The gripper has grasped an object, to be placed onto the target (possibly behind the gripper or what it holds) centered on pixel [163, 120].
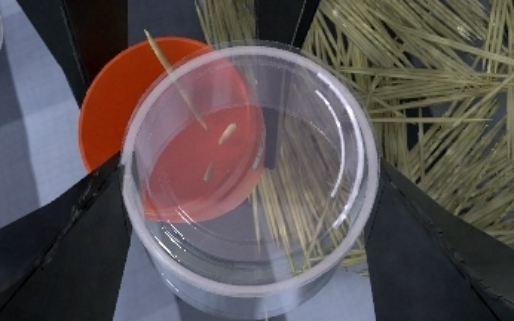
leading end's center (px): (248, 202)
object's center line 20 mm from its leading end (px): (250, 172)
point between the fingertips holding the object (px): (251, 146)
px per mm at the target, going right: 3.9
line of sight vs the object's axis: 17°
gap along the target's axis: 13.8 mm
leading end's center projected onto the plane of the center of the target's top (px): (256, 206)
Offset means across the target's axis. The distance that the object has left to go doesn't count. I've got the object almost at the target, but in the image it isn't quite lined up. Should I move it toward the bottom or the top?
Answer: top
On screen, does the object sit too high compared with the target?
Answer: No
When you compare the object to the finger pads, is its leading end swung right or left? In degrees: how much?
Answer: 0°
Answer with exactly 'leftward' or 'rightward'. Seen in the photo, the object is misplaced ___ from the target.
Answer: rightward
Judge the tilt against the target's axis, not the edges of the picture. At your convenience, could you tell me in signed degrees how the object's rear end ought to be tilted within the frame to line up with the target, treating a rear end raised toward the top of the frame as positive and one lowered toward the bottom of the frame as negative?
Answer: -12°
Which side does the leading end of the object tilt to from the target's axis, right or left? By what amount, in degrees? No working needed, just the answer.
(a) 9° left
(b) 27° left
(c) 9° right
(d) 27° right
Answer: a
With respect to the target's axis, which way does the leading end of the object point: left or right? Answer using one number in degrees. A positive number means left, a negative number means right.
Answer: 9
